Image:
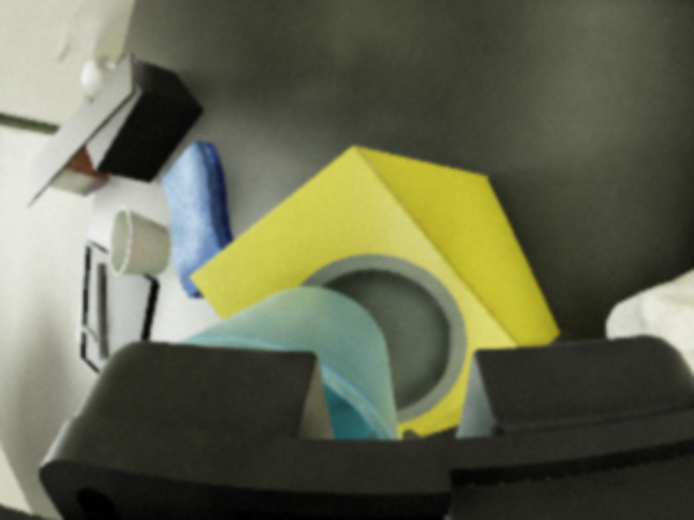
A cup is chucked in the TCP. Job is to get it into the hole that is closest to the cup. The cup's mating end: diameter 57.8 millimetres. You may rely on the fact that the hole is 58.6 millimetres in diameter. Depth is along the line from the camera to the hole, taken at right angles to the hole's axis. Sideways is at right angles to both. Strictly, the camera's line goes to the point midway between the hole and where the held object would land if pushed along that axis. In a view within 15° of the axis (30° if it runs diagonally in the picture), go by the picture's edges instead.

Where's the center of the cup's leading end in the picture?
(314, 353)
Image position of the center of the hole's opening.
(372, 344)
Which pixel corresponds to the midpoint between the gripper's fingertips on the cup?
(390, 442)
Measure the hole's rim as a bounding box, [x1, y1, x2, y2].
[295, 269, 451, 413]
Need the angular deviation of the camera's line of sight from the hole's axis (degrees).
18°
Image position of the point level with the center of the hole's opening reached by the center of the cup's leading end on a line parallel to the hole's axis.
(315, 351)
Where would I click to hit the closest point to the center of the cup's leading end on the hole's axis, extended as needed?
(372, 346)
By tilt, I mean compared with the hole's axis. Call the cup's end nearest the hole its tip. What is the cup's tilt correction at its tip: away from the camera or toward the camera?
The tip needs 6° away from the camera.
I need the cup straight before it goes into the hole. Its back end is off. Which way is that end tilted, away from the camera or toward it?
Away from the camera.
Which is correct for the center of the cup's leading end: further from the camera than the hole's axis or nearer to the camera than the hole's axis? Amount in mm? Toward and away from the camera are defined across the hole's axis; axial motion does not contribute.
Further, 11.0 mm
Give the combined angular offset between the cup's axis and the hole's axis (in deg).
6°
